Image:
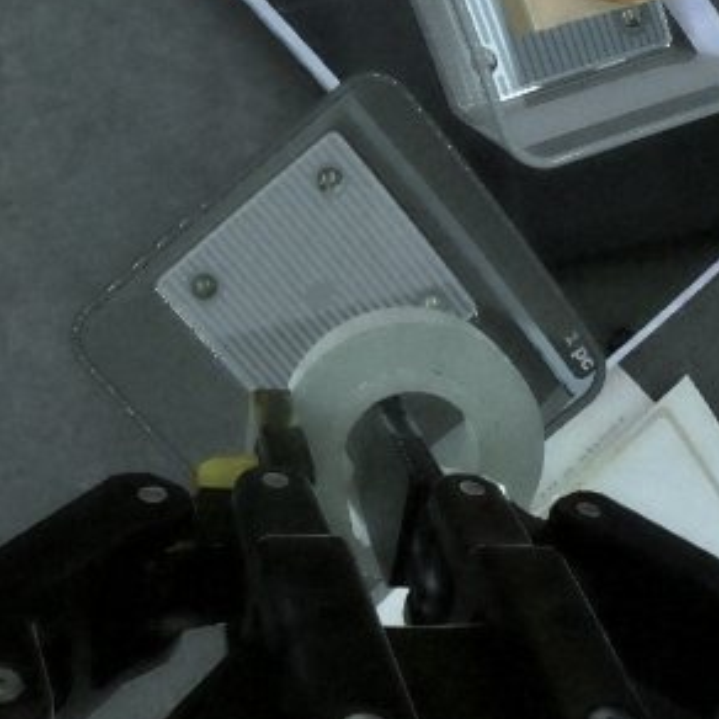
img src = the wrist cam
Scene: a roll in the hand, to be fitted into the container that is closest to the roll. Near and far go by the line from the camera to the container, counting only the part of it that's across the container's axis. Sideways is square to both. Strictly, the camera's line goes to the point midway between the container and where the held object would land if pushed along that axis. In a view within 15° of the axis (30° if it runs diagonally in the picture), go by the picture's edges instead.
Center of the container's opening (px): (351, 356)
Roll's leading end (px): (404, 429)
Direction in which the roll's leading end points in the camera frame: [0.15, -0.27, 0.95]
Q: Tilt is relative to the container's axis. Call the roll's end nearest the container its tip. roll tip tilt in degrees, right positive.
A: 4.1
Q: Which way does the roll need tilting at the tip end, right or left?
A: Left
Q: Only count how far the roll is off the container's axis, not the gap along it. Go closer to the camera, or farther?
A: Closer.
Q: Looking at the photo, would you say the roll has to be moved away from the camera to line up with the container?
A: No
